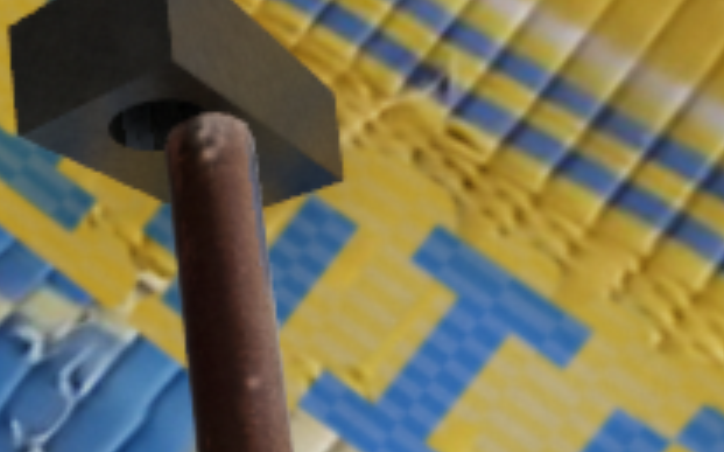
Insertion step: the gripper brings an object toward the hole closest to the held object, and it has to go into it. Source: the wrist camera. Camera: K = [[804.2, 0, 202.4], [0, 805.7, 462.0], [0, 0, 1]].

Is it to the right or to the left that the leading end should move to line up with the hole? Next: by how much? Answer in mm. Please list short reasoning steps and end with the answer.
Leading end at [207, 138], hole at [160, 126]
Gap along the axis ≈ 5.2 mm
Pushed straight in, it lands at [205, 117]
Its miss has a component of 46.1 px to the right
Scale that way ≈ 4.07 px/mm
Offset = 46.1 / 4.07 = 11.3 mm
Final answer: Left, 11.3 mm
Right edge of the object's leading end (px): [250, 133]
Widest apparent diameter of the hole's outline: 103 px
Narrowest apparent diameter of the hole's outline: 51 px
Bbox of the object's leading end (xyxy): [165, 111, 250, 161]
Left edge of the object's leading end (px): [165, 143]
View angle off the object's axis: 58°
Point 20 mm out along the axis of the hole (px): [168, 205]
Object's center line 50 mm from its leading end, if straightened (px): [228, 339]
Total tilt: 6°
